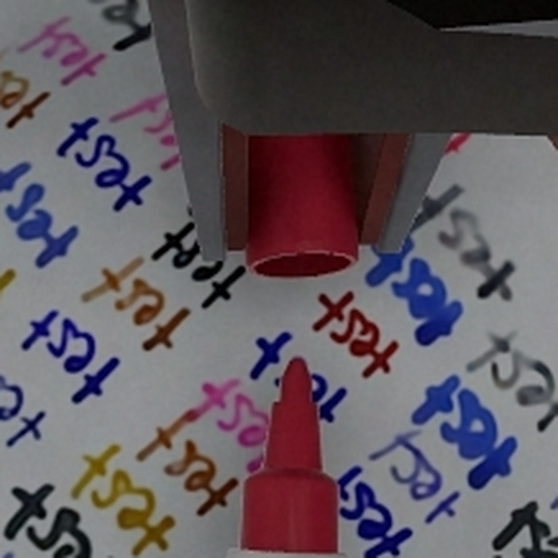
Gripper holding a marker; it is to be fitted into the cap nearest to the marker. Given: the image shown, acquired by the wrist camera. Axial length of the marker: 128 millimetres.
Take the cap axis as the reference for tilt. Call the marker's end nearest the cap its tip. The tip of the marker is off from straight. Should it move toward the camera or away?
toward
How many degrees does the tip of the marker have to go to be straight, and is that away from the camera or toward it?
6°, toward the camera
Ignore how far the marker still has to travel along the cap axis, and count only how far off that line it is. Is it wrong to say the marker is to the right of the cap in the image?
Yes
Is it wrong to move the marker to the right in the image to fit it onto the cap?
No
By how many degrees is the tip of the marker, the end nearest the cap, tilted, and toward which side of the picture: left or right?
7° to the right
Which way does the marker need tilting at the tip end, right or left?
Left
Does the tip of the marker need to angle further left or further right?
Further left
